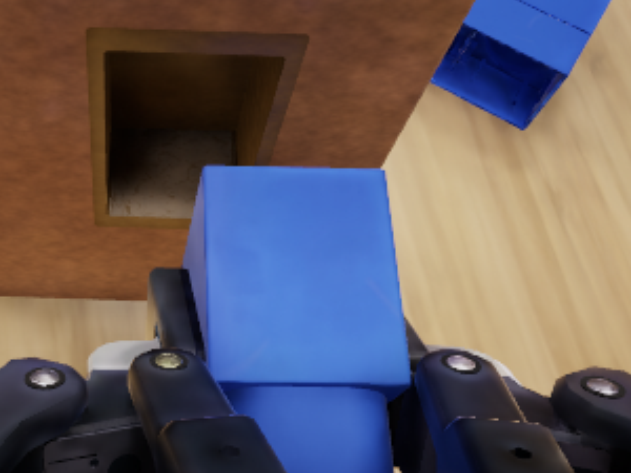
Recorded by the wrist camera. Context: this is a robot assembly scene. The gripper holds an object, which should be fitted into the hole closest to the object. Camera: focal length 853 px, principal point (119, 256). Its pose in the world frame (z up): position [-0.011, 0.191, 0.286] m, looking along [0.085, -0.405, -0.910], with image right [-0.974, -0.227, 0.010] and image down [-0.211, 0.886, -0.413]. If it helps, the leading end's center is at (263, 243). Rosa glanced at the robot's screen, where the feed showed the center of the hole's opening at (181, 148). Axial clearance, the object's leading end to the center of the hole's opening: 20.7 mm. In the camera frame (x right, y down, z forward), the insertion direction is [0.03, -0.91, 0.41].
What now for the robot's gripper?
Shift the object 16.5 mm left and 3.7 mm closer to the camera. Then push it straight in.
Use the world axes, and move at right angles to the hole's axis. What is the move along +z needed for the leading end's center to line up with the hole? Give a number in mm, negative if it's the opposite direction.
1.6
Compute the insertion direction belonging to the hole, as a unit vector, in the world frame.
[0.19, -0.98, 0.00]
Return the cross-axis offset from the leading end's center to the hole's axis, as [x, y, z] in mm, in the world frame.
[16.5, 3.2, 1.6]
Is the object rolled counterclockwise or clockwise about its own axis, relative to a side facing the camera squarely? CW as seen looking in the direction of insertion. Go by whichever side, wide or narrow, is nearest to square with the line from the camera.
Clockwise
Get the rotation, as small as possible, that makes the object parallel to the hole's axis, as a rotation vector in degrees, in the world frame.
[1, 0, -1]
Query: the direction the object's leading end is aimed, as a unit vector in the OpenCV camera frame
[0.01, -0.92, 0.40]
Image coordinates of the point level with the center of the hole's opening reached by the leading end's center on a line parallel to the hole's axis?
(259, 155)
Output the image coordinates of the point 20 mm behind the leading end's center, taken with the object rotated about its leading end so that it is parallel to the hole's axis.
(266, 336)
